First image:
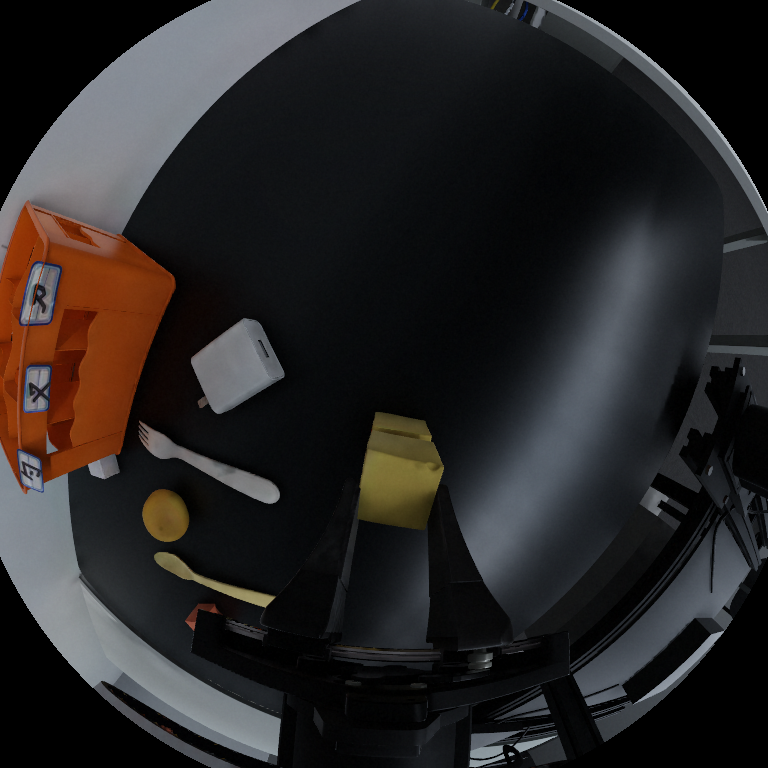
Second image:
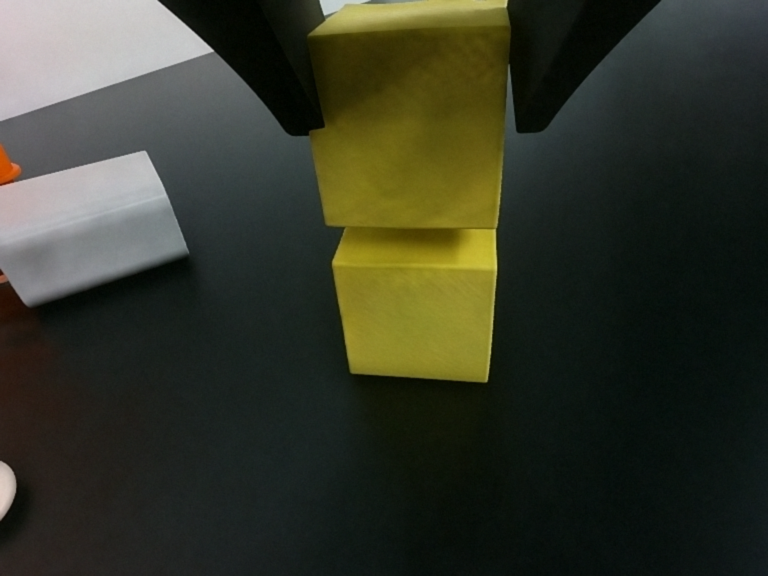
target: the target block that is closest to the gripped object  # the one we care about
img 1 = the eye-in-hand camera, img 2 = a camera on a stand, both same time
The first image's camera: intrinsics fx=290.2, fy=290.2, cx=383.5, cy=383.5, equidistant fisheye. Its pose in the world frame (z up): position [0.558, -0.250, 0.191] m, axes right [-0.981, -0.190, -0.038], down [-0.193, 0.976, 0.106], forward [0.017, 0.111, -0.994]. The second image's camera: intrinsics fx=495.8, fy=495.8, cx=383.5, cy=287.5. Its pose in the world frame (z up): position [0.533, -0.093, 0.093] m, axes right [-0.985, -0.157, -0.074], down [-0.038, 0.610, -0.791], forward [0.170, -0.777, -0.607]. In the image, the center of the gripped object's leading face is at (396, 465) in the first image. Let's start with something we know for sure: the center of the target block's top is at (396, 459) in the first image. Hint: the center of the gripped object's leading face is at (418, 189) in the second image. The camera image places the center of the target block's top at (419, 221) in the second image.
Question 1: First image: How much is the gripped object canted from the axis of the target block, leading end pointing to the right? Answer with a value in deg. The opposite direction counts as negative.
0
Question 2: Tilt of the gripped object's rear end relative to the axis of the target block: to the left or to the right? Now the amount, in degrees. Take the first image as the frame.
0°
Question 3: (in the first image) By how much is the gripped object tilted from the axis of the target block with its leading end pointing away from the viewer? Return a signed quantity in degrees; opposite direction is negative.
0
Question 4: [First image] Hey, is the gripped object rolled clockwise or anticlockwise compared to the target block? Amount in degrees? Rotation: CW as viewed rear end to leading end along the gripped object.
0°
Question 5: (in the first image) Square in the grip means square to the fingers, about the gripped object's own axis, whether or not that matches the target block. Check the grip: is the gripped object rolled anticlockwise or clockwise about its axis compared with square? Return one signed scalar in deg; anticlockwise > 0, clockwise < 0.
-7
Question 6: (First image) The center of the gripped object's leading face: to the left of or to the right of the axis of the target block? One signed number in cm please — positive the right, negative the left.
0.00
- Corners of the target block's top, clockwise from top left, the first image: (372, 425), (432, 436), (419, 490), (361, 480)
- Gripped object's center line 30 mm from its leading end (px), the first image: (397, 490)
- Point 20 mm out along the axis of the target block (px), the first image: (396, 473)
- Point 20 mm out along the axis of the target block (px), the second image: (415, 136)
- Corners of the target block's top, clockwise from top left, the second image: (360, 187), (494, 188), (496, 266), (328, 261)
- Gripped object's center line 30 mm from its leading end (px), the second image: (413, 39)
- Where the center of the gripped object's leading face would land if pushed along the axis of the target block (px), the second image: (419, 222)
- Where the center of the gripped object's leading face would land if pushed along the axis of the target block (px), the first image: (396, 460)
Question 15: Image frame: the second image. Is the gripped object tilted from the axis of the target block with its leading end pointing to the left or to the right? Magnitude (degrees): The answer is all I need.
0°
